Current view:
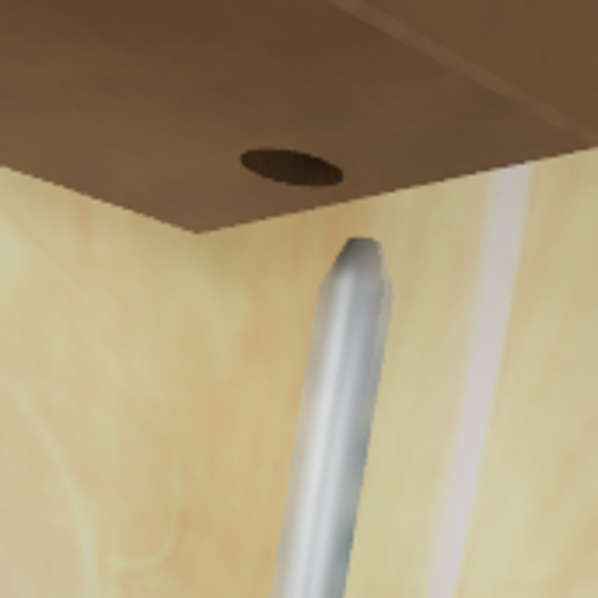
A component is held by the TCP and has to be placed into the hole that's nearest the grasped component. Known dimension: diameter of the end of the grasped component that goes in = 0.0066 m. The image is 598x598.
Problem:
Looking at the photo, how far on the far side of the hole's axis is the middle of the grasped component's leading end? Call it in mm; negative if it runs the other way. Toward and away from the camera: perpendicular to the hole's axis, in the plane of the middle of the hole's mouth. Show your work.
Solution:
Leading end at (365, 243), hole at (292, 168)
Gap along the axis ≈ 4.8 mm
Pushed straight in, it lands at (375, 182)
Its miss has a component of 0.5 px toward the camera
Scale that way ≈ 3.86 px/mm
Offset = 0.5 / 3.86 = 0.1 mm
=> -0.1

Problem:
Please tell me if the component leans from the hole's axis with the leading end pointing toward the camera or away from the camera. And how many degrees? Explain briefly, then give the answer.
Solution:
If it were straight, the component would be seen about 76° from end-on
It's seen about 71° from end-on
Its back end leans 76 - 71 = 5° toward the camera, so its leading end points away from the camera
=> 5° away

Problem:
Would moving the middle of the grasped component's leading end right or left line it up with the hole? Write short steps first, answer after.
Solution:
Leading end at (365, 243), hole at (292, 168)
Gap along the axis ≈ 4.8 mm
Pushed straight in, it lands at (375, 182)
Its miss has a component of 84.5 px right
Scale that way ≈ 12.02 px/mm
Offset = 84.5 / 12.02 = 7.0 mm
=> left
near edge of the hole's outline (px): (292, 150)
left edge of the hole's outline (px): (239, 159)
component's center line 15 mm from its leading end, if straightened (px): (333, 427)
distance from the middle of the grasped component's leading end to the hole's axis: 7.0 mm
